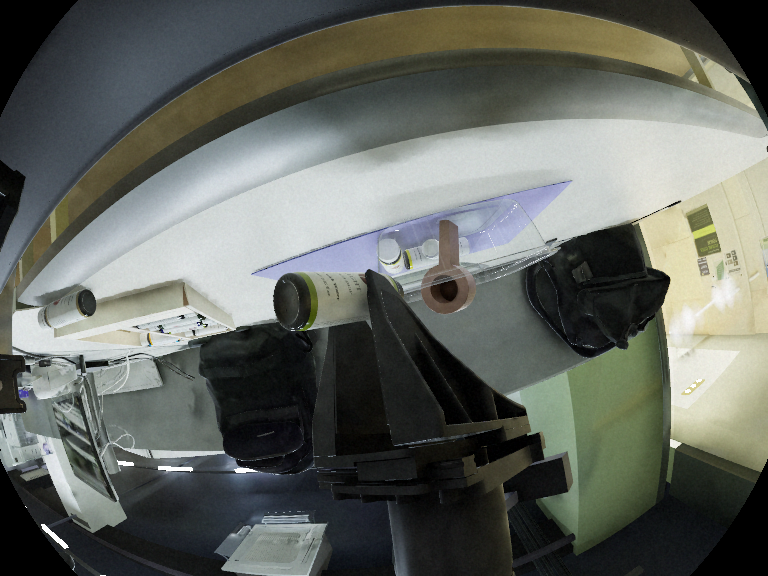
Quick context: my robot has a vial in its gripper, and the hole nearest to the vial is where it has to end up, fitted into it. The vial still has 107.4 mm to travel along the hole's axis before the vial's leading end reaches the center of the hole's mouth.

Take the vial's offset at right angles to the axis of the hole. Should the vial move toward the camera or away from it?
away
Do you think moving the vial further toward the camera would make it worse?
Yes
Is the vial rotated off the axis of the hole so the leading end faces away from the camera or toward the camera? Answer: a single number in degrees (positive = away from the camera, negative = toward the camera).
-7
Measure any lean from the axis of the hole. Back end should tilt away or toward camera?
toward
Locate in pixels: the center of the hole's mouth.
(443, 289)
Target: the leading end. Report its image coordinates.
(392, 294)
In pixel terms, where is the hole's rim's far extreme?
(430, 290)
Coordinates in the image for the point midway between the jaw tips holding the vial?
(359, 285)
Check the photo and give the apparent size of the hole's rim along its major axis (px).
29 px
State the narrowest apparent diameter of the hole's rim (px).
27 px
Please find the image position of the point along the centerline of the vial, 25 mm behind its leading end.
(362, 296)
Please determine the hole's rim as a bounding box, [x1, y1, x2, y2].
[430, 274, 457, 303]
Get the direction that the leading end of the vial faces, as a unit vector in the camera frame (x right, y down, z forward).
[0.61, -0.03, 0.79]
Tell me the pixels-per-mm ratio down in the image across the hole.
1.1
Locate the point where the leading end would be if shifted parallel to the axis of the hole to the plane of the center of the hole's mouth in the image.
(448, 289)
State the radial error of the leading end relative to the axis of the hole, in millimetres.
4.5 mm
